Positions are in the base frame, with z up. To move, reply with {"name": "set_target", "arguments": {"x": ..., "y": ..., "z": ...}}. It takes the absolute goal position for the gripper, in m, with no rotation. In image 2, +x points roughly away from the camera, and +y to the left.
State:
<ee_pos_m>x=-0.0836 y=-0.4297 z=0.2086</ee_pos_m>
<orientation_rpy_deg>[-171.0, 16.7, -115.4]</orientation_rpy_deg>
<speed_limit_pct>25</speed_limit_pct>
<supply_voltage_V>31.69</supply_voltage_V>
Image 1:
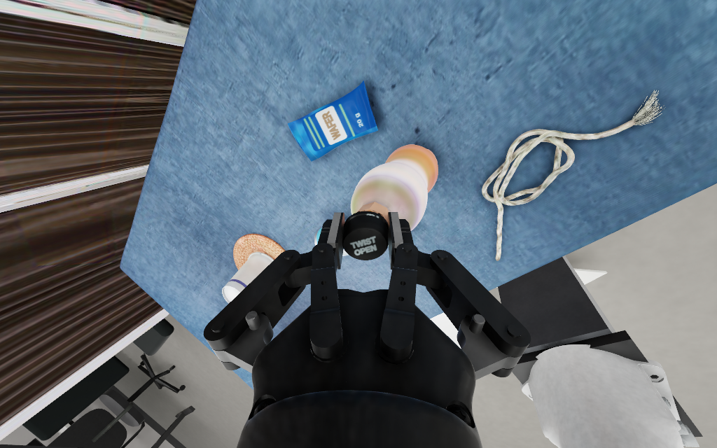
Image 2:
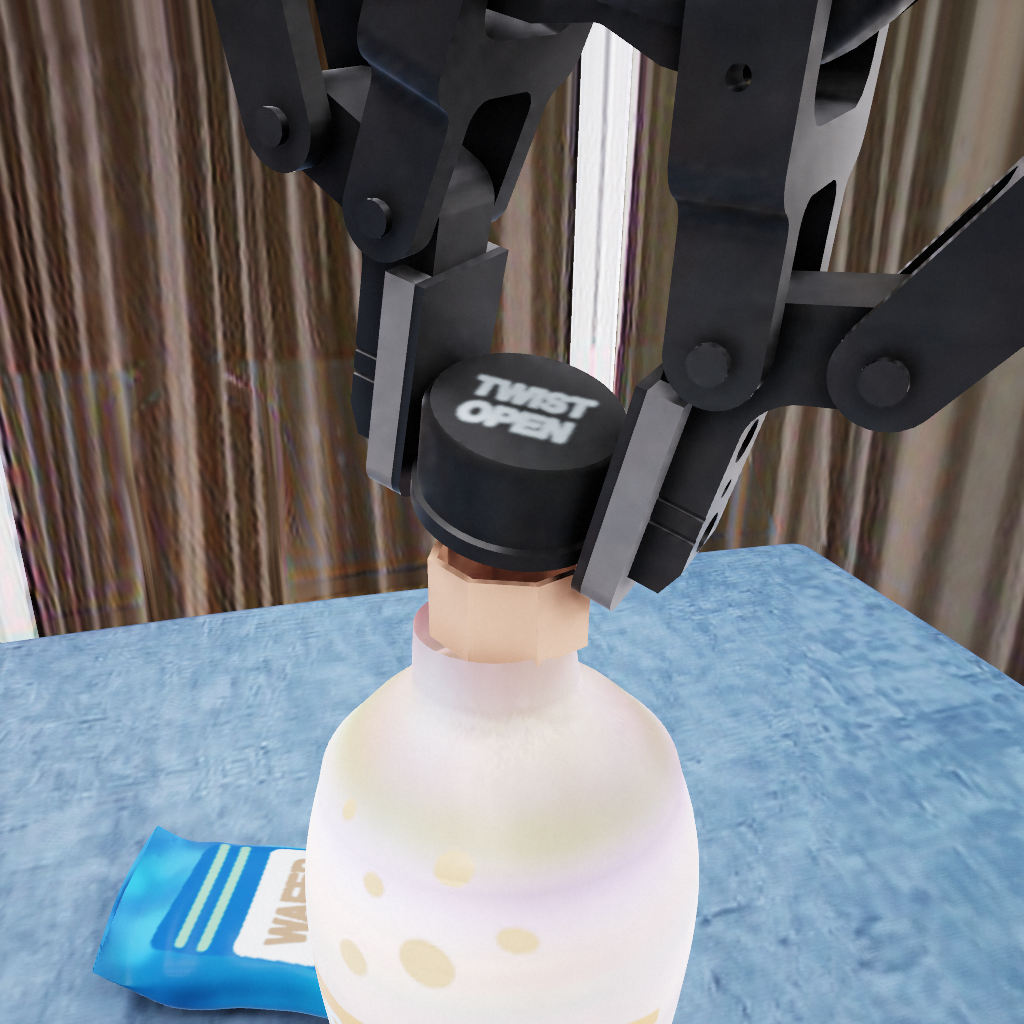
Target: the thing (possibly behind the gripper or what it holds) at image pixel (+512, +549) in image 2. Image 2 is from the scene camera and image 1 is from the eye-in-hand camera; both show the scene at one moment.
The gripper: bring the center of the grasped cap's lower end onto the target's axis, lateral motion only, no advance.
{"name": "set_target", "arguments": {"x": -0.0842, "y": -0.4295, "z": 0.2086}}
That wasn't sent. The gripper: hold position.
{"name": "set_target", "arguments": {"x": -0.0836, "y": -0.4297, "z": 0.2086}}
